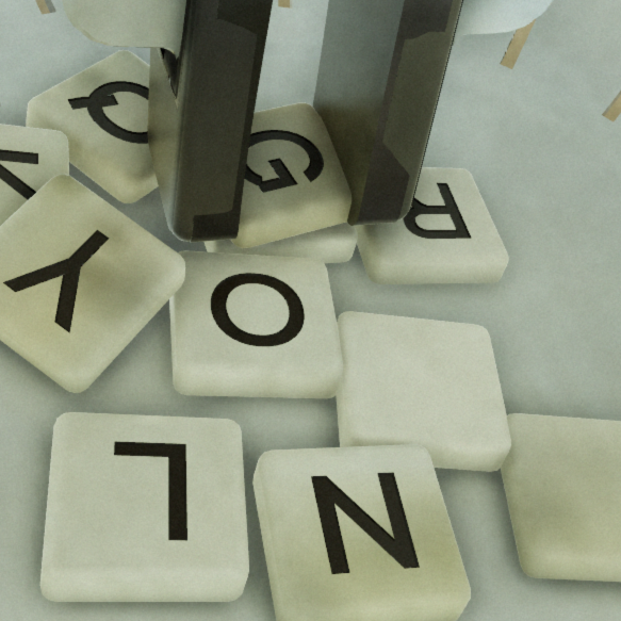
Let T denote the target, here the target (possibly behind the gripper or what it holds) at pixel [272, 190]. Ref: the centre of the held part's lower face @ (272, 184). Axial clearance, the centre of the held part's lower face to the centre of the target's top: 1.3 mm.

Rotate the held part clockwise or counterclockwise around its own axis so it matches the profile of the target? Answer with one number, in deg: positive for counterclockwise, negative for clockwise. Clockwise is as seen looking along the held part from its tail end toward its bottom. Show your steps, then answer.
Across its bottom, its midline runs from (204, 201) to (337, 169)
Matched to the target, that would run from (199, 190) to (342, 179)
So it's rolled about 12° counterclockwise
Answer: -12
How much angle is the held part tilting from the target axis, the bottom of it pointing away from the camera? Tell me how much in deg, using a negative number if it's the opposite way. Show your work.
If it were straight, the held part would be seen about 50° from end-on
It's seen about 47° from end-on
Its tail end leans 50 - 47 = 3° toward the camera, so its bottom points away from the camera
Answer: 3
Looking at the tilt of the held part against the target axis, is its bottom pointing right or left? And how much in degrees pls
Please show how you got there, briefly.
Bottom at (272, 184)
10 mm back along its center line: (283, 124)
If it were straight, that would be at (287, 123)
The difference has a component of 3.9 px left
At about 8.29 px/mm, that's 3.9 / 8.29 = 0.5 mm
Its tail end leans asin(0.5 / 10) = 3° that way, so its bottom points right
Answer: right, 3°
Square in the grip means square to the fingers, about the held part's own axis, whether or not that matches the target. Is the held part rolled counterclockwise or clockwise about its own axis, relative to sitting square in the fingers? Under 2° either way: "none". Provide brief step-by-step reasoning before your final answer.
Across its bottom, its midline runs from (204, 201) to (337, 169)
Square in the fingers, that would run from (199, 189) to (343, 180)
So it's rolled about 13° counterclockwise
Answer: counterclockwise
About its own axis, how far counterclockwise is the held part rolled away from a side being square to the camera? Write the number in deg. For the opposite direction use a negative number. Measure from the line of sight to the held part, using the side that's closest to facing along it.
33
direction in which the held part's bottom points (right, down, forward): [-0.19, 0.69, 0.70]
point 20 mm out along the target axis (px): (303, 62)
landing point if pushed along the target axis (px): (271, 192)
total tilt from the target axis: 4°
